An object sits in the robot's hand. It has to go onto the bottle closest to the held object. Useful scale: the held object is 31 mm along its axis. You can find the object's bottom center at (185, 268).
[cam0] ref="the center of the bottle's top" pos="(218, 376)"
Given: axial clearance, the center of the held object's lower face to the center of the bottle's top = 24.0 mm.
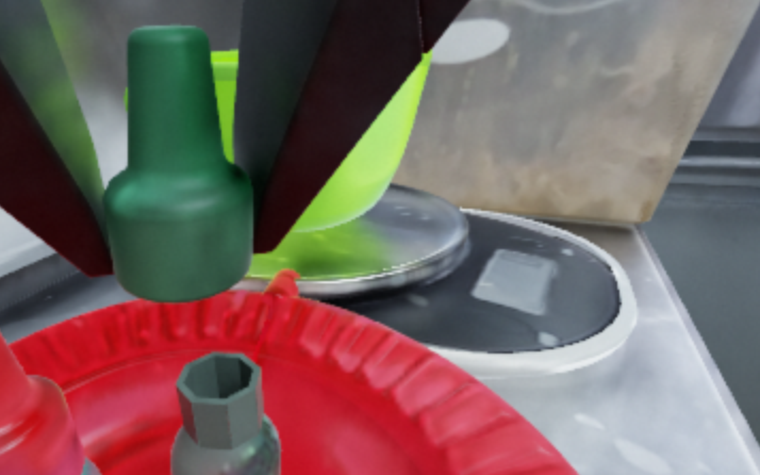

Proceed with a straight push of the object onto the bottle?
Not yet. Swing the object's rear end 6° away from the viewer, pivoting on its bottom. Move the object 2.8 mm to the right and 3.7 mm away from the viewer. Then slide it straight on.
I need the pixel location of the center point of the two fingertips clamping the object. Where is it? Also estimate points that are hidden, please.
(173, 251)
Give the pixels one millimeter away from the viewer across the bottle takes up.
3.3
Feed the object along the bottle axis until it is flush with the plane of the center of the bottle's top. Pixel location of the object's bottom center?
(204, 391)
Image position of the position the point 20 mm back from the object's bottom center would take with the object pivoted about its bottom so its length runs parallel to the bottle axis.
(163, 126)
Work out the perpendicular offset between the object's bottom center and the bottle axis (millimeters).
4.7
